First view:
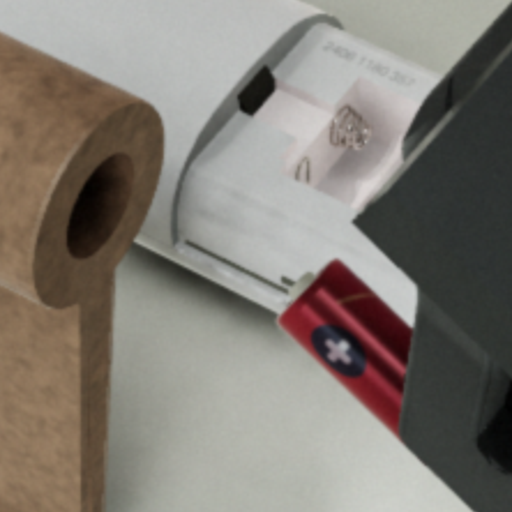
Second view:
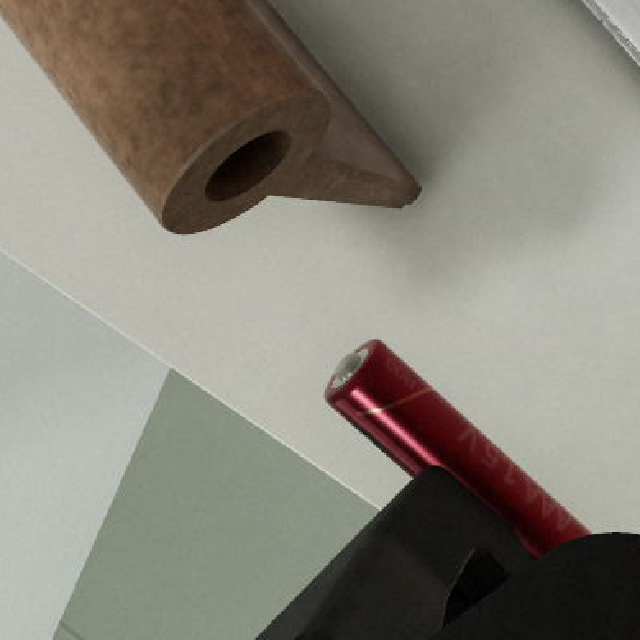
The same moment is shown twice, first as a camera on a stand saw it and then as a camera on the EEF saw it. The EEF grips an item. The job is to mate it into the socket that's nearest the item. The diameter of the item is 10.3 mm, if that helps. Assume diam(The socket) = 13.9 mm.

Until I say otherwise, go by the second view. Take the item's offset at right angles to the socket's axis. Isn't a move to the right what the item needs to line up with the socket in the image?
Yes

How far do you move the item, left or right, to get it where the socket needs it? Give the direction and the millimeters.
5.9 mm right

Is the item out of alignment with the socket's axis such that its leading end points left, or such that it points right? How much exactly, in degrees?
left, 9°

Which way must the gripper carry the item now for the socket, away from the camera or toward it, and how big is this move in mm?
Away from the camera, 6.1 mm.

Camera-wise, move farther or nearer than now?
Farther

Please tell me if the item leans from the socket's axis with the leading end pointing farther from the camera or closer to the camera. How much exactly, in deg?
closer, 27°

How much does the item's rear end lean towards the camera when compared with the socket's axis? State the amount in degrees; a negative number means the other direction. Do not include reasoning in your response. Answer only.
-27
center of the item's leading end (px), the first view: [297, 281]
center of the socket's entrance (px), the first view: [100, 206]
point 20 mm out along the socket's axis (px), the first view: [242, 275]
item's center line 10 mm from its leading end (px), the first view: [362, 342]
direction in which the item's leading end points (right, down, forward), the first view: [-0.72, -0.69, -0.04]
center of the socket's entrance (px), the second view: [249, 166]
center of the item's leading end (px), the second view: [343, 361]
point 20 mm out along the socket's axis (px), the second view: [342, 283]
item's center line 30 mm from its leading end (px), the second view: [513, 514]
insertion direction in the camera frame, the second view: [-0.62, -0.77, 0.18]
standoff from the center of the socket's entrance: 29.4 mm
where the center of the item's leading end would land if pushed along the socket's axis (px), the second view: [201, 181]
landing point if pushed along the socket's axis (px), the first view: [82, 176]

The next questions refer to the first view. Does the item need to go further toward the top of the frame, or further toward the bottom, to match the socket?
Further toward the bottom

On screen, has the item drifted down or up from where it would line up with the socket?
Up
